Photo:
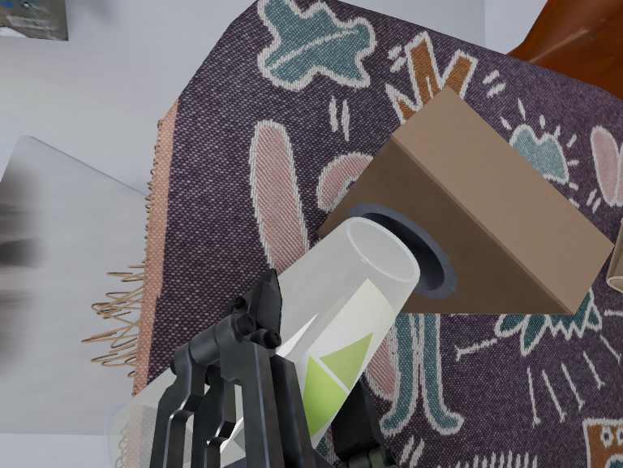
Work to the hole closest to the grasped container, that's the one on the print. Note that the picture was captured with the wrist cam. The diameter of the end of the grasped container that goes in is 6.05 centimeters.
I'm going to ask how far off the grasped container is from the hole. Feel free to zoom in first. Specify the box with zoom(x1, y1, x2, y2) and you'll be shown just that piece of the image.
zoom(180, 70, 500, 390)
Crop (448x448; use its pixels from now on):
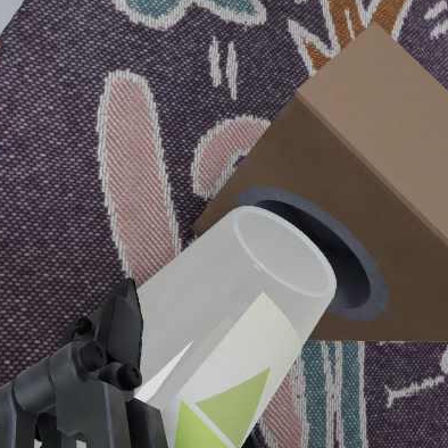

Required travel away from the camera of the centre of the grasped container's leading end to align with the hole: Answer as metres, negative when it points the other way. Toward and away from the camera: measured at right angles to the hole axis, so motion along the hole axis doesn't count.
-0.0023

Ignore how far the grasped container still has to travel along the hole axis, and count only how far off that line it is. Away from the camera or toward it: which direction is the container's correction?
Toward the camera.

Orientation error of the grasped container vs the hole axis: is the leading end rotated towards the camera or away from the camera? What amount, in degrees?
Towards, 0.6°

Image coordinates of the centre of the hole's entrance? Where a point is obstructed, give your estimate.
(302, 255)

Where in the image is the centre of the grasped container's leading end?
(280, 248)

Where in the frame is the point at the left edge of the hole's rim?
(249, 209)

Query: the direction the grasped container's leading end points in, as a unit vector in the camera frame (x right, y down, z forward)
[0.66, -0.69, 0.31]

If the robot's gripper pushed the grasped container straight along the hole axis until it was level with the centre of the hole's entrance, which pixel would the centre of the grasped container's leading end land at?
(285, 243)

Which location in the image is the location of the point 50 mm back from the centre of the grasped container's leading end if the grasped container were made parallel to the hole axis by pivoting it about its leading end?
(201, 332)
